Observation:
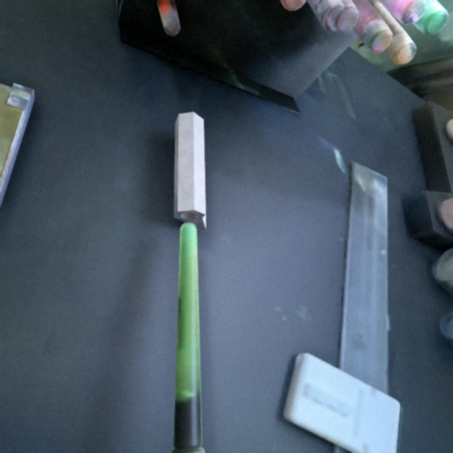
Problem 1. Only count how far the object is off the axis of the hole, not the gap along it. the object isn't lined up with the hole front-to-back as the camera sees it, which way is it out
forward, toward the camera

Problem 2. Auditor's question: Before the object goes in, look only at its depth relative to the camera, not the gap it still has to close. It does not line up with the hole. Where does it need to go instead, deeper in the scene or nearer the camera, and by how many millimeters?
Deeper in the scene, 3.2 mm

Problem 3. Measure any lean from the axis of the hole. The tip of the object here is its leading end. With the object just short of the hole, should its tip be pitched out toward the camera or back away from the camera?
Out toward the camera

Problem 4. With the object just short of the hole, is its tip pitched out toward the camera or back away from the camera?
Back away from the camera

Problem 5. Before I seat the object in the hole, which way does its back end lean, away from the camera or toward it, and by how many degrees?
Toward the camera, by 10 degrees.
